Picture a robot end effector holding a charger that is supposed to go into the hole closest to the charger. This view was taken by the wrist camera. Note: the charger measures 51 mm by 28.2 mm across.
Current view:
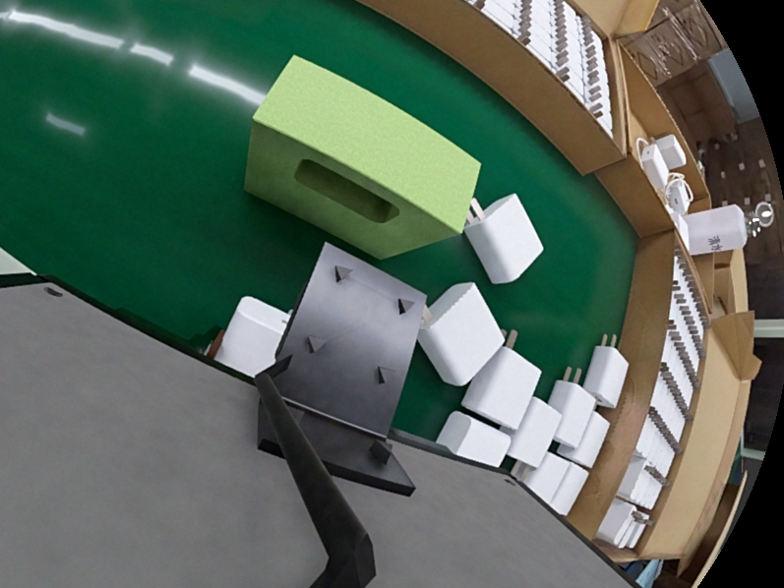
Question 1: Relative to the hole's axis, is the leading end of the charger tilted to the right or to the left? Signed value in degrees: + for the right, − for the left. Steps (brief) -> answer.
Leading end at (291, 325)
20 mm back along its center line: (272, 360)
If it were straight, that would be at (273, 365)
The difference has a component of 2.1 px to the left
At about 2.17 px/mm, that's 2.1 / 2.17 = 1.0 mm
Its back end leans asin(1.0 / 20) = 3° that way, so its leading end points to the right
Final answer: 3
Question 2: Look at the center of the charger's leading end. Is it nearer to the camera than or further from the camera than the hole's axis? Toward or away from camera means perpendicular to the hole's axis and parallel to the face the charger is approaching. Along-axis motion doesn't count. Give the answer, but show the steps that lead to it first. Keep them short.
Leading end at (291, 325), hole at (345, 193)
Gap along the axis ≈ 65.8 mm
Pushed straight in, it lands at (348, 201)
Its miss has a component of 6.0 px further from the camera
Scale that way ≈ 0.85 px/mm
Offset = 6.0 / 0.85 = 7.1 mm
Final answer: Further
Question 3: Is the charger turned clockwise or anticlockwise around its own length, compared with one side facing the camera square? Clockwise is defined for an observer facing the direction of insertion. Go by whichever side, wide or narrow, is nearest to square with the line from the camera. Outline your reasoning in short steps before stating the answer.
Across its leading end, its midline runs from (240, 300) to (340, 348)
Square to the camera, that would run from (242, 298) to (341, 351)
So it's rolled about 9° clockwise
Final answer: Clockwise
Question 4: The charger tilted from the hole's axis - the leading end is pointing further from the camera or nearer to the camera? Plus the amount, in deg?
19 deg nearer
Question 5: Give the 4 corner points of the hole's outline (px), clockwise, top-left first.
(301, 155), (405, 211), (379, 225), (290, 178)
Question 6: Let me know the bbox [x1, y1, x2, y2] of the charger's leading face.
[238, 295, 342, 357]
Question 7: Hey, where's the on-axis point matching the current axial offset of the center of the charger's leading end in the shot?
(285, 322)
